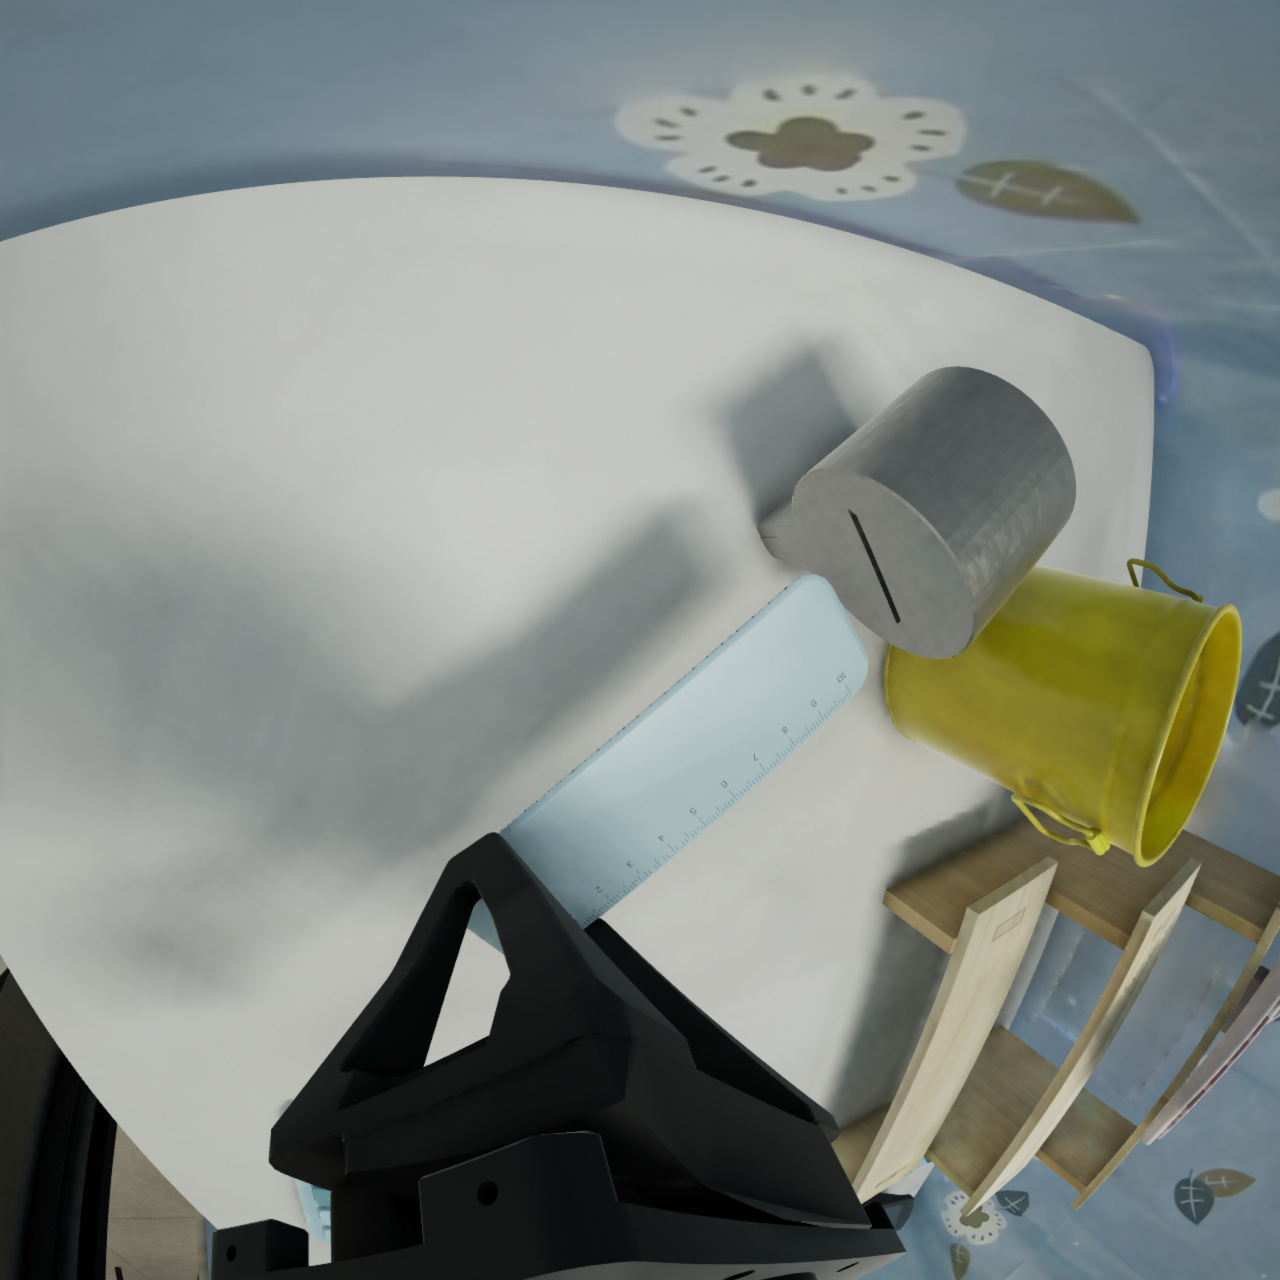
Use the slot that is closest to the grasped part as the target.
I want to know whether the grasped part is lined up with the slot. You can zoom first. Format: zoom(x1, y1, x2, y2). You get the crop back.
zoom(500, 380, 1170, 1050)
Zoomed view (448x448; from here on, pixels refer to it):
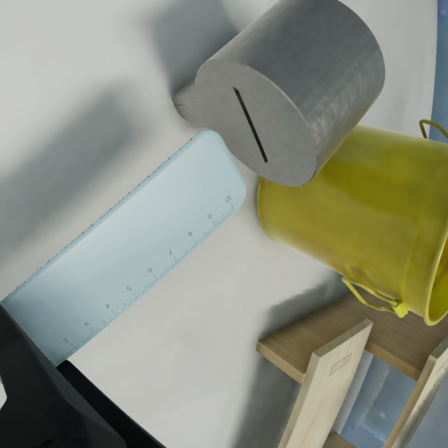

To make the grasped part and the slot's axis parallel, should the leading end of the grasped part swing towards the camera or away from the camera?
Away

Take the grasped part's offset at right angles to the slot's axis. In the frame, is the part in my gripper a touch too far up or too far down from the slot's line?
down

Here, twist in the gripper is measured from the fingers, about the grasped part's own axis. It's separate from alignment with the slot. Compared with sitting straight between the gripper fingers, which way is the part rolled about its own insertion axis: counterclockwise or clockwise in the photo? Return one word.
counterclockwise

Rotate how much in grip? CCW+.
-2°

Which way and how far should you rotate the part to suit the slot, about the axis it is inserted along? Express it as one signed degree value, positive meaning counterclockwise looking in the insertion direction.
-2°

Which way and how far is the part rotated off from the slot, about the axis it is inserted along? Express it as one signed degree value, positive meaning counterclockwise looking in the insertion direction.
+2°

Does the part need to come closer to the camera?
No.

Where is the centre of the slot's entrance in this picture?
(252, 126)

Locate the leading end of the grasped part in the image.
(234, 160)

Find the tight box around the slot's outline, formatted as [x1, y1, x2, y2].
[233, 86, 267, 162]

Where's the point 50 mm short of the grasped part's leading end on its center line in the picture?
(134, 251)

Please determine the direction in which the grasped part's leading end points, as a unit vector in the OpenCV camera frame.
[0.76, -0.64, 0.11]

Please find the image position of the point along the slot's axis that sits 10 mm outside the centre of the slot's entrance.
(236, 142)

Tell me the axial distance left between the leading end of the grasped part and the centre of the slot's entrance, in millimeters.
17.9 mm

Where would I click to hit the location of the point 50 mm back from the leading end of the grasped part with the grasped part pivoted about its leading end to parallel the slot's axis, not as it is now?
(137, 253)

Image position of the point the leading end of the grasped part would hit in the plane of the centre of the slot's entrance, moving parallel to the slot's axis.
(263, 131)

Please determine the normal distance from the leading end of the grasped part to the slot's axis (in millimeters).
5.9 mm
